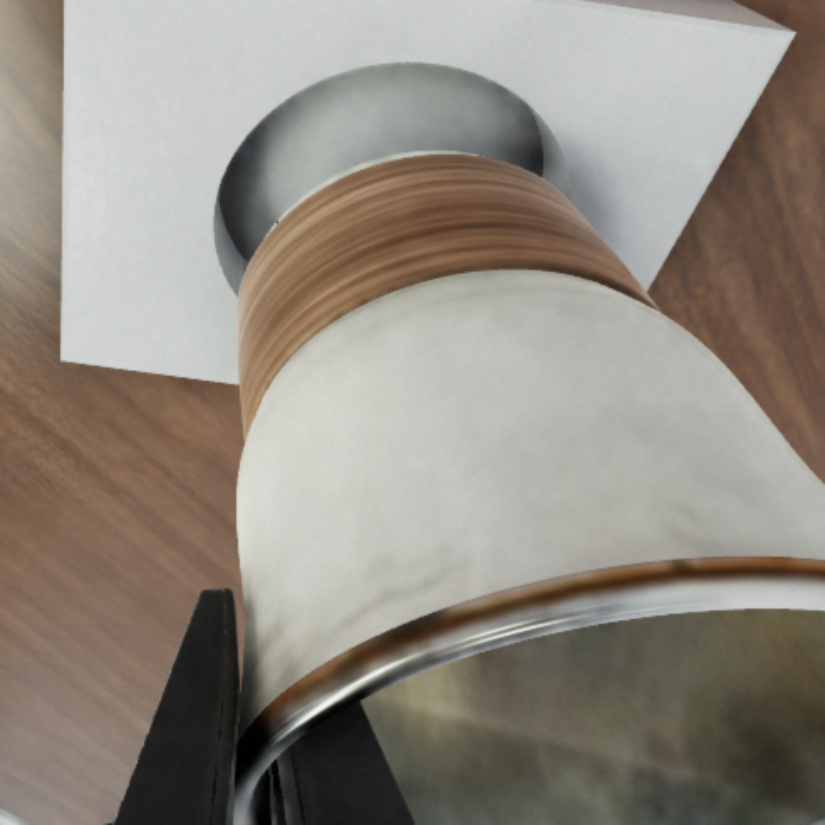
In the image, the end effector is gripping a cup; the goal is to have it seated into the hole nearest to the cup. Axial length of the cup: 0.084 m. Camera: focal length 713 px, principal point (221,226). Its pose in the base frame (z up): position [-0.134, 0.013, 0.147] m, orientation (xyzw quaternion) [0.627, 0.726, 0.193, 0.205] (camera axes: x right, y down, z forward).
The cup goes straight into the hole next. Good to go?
No. Swing the cup's rear end 4 degrees left and 3 degrees to the near side, pivoting on its leading end. Shift the cup 9.0 mm to the near side. Then push it straight in.
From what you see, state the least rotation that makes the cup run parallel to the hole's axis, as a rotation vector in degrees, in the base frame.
[5, 0, 0]
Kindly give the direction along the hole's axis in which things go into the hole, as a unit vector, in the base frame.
[0.00, 0.00, -1.00]
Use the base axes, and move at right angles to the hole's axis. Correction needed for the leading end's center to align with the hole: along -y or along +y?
-y
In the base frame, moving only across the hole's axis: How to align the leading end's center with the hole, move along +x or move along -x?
-x
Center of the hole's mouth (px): (387,231)
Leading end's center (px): (405,290)
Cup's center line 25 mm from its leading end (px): (440,381)
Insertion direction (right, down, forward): [0.06, -0.54, 0.84]
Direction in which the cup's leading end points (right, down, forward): [-0.03, -0.55, 0.83]
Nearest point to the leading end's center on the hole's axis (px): (393,255)
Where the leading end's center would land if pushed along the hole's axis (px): (398,264)
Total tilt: 5 degrees
